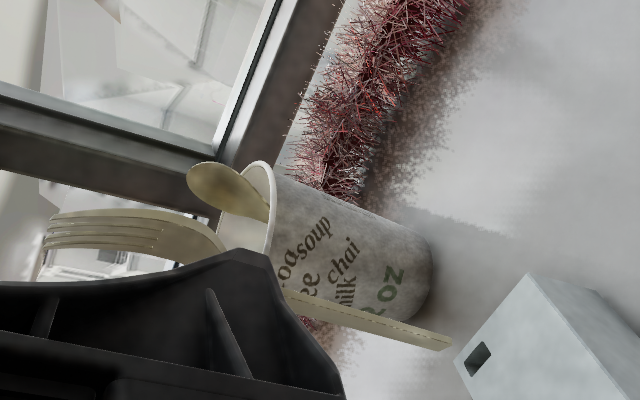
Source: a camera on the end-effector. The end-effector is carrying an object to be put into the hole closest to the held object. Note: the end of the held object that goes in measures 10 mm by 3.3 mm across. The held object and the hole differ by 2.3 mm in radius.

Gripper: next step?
Swing the object's tail end 5° toward the bottom of the picture and 3° toward the viewer, pivoting on its leading end. Roll it 24° anticlockwise, as seen from its tail end. Shift the object 3.4 mm toward the bottom of the picture. Then slide it straight in.
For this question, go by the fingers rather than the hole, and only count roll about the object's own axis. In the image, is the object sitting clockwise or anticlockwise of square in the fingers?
clockwise
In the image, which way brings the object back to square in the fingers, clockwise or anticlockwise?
anticlockwise
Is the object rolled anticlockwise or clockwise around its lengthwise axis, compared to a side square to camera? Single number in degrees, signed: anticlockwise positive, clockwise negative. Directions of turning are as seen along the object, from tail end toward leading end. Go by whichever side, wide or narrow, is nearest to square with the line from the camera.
+28
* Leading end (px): (445, 344)
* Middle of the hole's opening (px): (476, 358)
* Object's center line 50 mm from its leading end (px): (337, 313)
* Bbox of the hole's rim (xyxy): [462, 339, 491, 378]
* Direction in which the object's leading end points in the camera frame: [0.87, 0.33, 0.36]
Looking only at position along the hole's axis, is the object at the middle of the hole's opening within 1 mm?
No
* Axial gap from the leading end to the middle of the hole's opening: 16.6 mm
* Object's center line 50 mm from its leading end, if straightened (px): (338, 326)
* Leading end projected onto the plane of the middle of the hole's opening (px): (476, 350)
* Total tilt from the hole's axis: 6°
